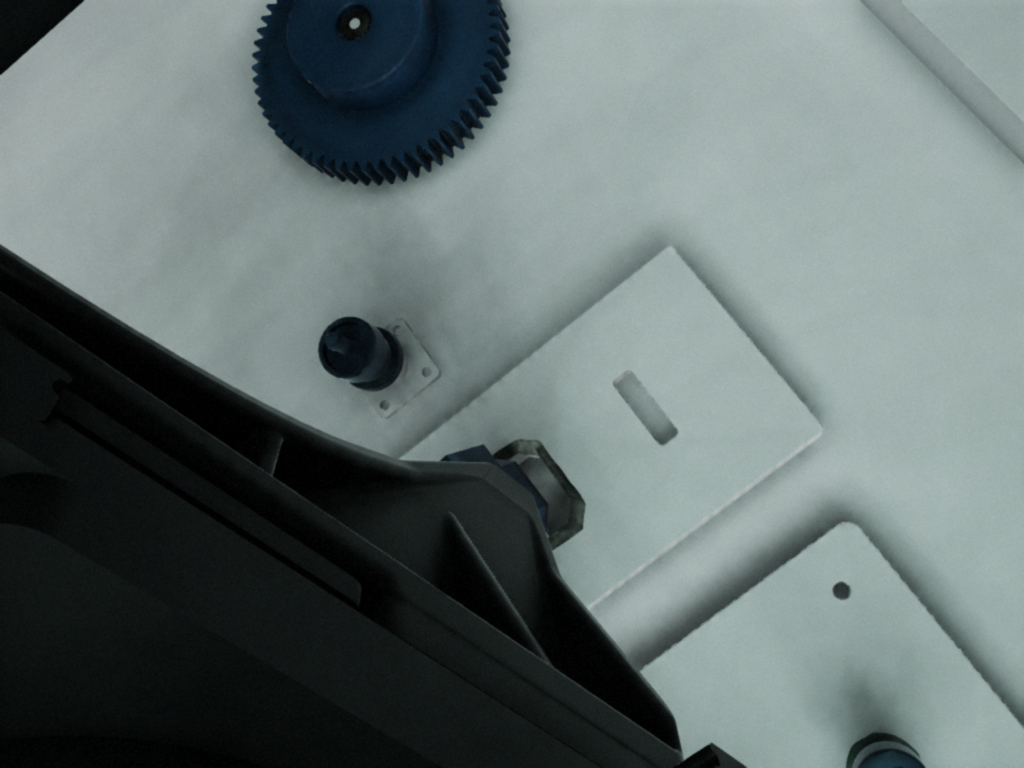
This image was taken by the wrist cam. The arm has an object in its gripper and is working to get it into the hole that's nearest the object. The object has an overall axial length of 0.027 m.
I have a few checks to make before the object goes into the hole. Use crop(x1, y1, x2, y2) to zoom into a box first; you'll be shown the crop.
crop(420, 400, 610, 590)
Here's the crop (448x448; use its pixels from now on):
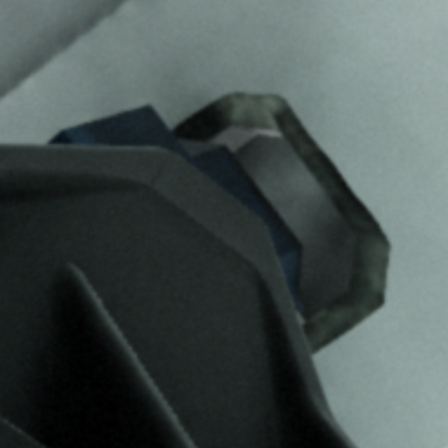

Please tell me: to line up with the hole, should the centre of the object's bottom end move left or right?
Right

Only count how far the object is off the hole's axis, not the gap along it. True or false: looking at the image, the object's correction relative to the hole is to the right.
True
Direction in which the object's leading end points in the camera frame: [0.40, -0.07, 0.91]
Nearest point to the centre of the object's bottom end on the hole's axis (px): [261, 213]

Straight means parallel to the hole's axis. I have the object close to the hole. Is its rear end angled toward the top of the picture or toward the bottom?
Bottom
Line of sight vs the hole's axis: 14 deg
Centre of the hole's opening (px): [273, 216]
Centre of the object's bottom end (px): [228, 225]

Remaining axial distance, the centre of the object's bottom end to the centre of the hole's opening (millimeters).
Can't tell exactly when looking along the axis: roughly 0 to 11 mm. A side view would help.

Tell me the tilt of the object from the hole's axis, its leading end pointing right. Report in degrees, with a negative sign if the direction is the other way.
9

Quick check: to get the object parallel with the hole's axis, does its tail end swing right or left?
Right

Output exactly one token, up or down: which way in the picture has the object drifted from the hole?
down

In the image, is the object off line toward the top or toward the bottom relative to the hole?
Toward the bottom
